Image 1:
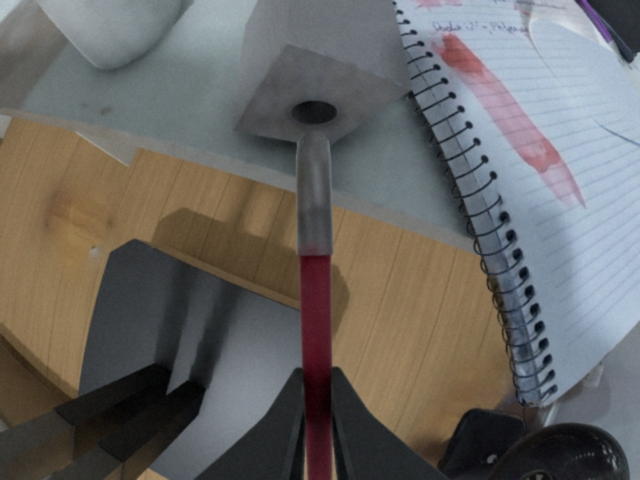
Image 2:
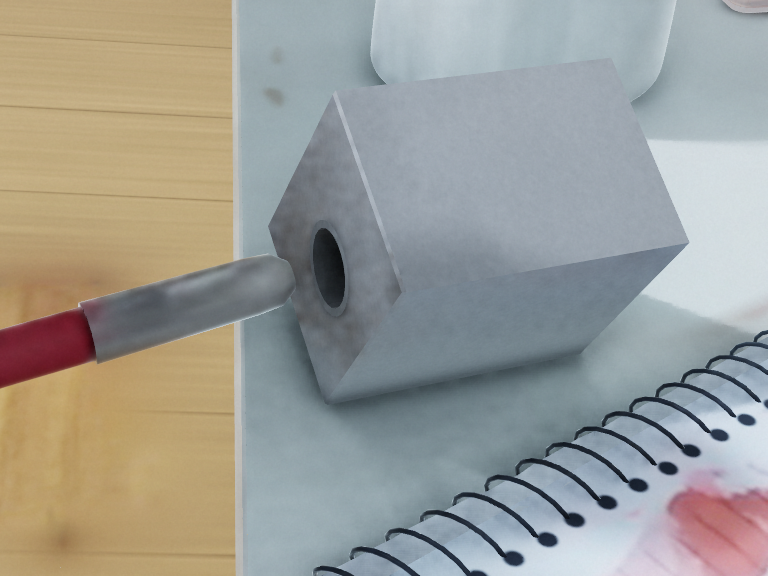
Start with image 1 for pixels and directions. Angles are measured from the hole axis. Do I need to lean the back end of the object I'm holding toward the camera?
Yes.
